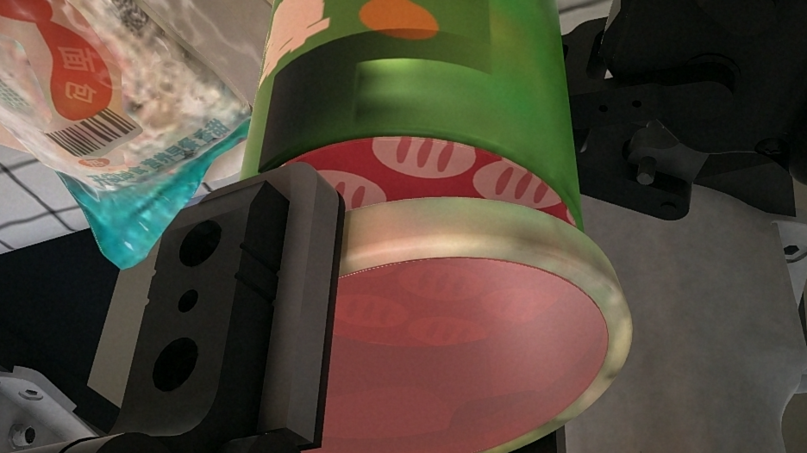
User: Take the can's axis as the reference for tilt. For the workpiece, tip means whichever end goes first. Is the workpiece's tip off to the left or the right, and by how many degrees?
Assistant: The left, 11°

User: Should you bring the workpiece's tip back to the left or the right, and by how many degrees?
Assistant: The right, 11°

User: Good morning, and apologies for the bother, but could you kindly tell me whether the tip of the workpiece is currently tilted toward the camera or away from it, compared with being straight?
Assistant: Away

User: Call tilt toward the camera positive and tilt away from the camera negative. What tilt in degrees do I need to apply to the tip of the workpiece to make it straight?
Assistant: +3°

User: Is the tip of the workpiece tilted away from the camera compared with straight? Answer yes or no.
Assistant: yes

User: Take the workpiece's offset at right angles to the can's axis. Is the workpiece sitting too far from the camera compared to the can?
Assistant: No

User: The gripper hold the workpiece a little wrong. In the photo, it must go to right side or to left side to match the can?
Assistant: Left side
